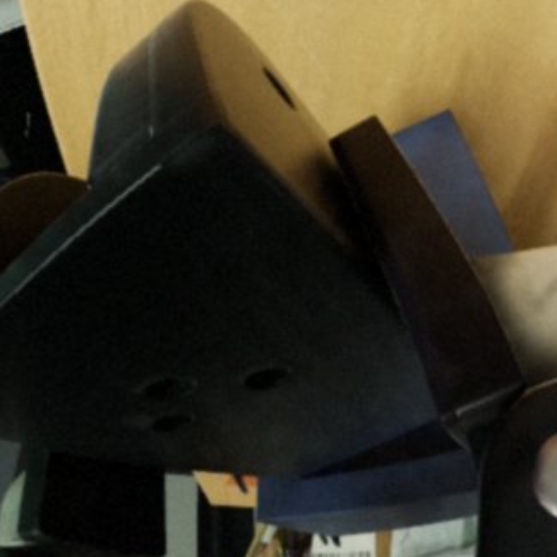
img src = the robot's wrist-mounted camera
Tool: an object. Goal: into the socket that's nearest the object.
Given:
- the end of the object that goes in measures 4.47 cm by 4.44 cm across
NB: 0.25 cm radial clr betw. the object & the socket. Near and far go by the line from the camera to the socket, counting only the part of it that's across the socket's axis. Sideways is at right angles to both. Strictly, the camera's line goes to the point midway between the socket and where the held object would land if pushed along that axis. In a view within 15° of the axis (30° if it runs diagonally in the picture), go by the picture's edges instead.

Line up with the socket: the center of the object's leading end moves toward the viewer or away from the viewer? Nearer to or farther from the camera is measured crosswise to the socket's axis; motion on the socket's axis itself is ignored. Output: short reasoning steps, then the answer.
Leading end at (349, 354), socket at (374, 380)
Gap along the axis ≈ 25.1 mm
Pushed straight in, it lands at (389, 392)
Its miss has a component of 19.1 px toward the viewer
Scale that way ≈ 3.09 px/mm
Offset = 19.1 / 3.09 = 6.2 mm
=> Away
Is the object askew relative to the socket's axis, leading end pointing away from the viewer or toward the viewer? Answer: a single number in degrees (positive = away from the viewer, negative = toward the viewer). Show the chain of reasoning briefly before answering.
If it were straight, the object would be seen about 37° from end-on
It's seen about 28° from end-on
Its tail end leans 37 - 28 = 9° toward the viewer, so its leading end points away from the viewer
=> +9
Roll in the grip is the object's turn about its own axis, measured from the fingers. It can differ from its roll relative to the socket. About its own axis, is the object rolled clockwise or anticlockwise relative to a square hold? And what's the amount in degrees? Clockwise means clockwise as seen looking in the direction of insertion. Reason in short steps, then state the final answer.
Across its leading end, its midline runs from (269, 393) to (436, 308)
Square in the fingers, that would run from (268, 390) to (438, 312)
So it's rolled about 3° anticlockwise
=> Anticlockwise, 3°
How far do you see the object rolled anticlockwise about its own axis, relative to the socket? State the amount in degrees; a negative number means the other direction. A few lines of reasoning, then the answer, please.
Across its leading end, its midline runs from (269, 393) to (436, 308)
Matched to the socket, that would run from (266, 377) to (443, 326)
So it's rolled about 11° anticlockwise
=> +11
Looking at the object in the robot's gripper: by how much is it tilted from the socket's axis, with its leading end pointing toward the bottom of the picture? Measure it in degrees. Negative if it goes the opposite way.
-4
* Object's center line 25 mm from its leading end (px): (294, 318)
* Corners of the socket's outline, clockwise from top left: (297, 331), (442, 281), (476, 445), (297, 480)
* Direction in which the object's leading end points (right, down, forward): [0.53, 0.38, 0.76]
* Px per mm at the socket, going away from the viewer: 3.0
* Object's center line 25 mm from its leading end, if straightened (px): (290, 300)
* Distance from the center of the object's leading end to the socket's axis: 6.2 mm
